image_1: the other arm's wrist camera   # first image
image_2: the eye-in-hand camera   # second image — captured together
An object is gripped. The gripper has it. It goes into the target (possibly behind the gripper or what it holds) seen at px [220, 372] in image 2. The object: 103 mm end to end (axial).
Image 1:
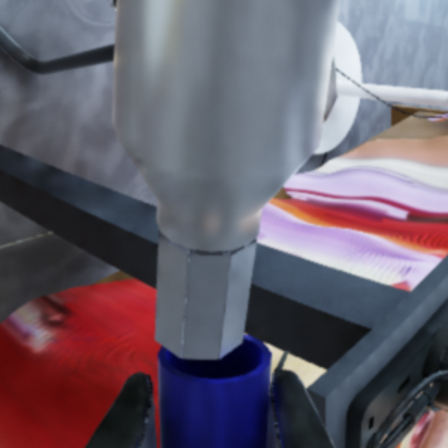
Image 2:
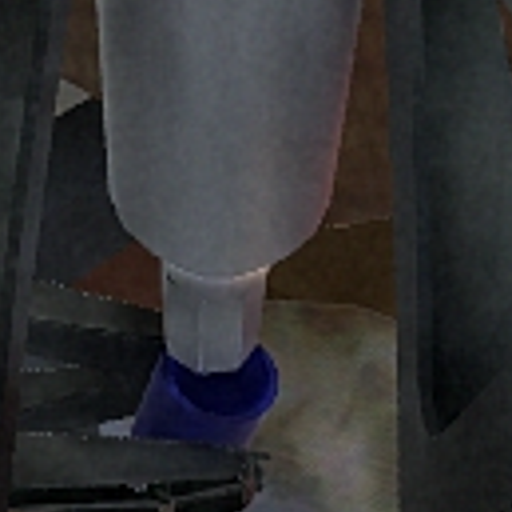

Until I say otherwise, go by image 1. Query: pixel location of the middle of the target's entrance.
(215, 354)
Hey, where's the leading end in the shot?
(198, 330)
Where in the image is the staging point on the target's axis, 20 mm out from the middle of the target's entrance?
(216, 235)
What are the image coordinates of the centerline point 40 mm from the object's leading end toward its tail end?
(220, 72)
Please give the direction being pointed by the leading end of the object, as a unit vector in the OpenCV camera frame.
[-0.09, 0.95, 0.31]
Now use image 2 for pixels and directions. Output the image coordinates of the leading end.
(210, 333)
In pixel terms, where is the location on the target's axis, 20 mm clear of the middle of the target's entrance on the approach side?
(262, 286)
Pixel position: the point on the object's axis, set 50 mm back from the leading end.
(221, 73)
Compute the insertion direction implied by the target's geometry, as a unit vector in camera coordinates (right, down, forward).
[-0.30, 0.78, 0.54]
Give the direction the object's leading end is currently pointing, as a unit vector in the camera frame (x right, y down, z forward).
[-0.05, 0.76, 0.65]
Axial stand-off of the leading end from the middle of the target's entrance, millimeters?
5.8 mm
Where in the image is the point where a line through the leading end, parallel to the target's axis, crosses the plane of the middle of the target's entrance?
(199, 356)
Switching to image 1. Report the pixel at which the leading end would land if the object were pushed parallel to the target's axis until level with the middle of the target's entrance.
(198, 363)
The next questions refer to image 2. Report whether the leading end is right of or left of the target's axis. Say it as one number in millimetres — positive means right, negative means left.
-3.7
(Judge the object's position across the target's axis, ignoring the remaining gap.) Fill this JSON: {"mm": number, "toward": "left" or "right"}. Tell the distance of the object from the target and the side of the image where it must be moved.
{"mm": 3.7, "toward": "right"}
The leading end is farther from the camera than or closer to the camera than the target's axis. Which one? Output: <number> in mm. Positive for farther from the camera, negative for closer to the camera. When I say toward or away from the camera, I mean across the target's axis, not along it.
1.0
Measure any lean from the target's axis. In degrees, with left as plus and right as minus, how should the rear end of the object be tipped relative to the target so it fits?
-12°
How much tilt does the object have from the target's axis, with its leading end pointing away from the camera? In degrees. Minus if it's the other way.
10
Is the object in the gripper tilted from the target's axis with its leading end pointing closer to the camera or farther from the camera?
farther
